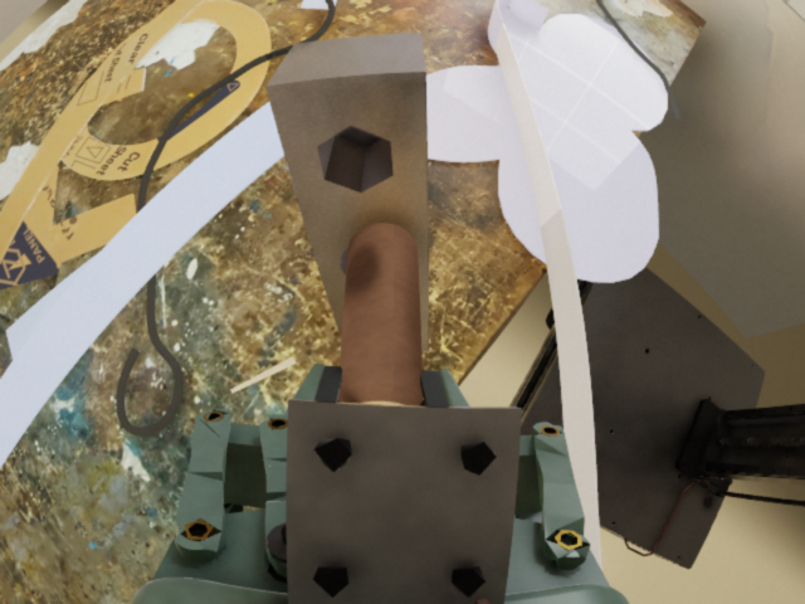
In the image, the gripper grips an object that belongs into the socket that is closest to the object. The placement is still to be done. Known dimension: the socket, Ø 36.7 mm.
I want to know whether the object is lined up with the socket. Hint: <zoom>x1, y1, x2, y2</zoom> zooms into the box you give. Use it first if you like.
<zoom>180, 100, 580, 500</zoom>
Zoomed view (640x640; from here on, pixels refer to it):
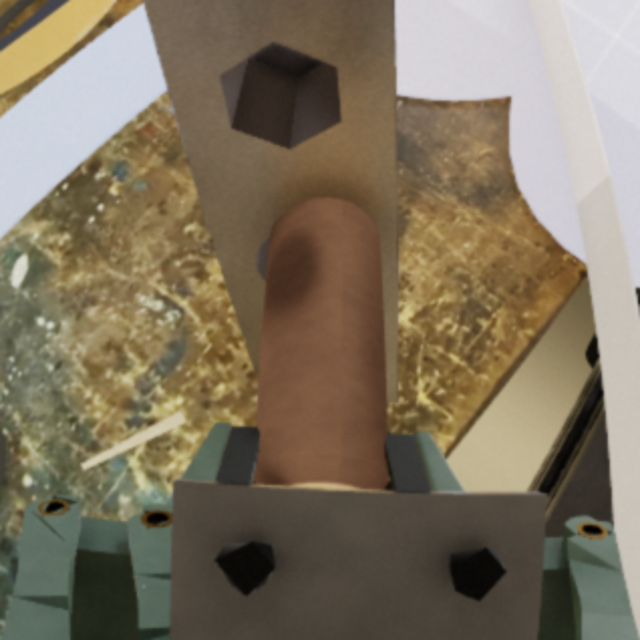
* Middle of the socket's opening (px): x=308, y=264
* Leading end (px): x=325, y=230
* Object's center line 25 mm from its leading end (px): x=324, y=292
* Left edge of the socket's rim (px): x=255, y=261
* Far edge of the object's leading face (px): x=322, y=262
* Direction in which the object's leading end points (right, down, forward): [-0.01, -0.82, 0.57]
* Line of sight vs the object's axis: 47.2°
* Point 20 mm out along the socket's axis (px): x=305, y=309
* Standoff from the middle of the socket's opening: 5.0 mm
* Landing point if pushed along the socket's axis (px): x=325, y=219
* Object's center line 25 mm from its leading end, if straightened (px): x=322, y=291
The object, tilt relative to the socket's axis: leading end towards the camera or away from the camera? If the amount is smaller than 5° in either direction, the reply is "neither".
neither
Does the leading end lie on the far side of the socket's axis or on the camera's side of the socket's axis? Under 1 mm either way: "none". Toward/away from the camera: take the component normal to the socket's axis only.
Camera's side
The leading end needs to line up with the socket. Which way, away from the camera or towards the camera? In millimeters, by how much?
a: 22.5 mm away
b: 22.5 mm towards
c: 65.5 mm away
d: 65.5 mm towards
a
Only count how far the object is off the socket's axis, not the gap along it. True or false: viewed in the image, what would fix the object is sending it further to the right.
False
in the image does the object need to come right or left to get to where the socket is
left
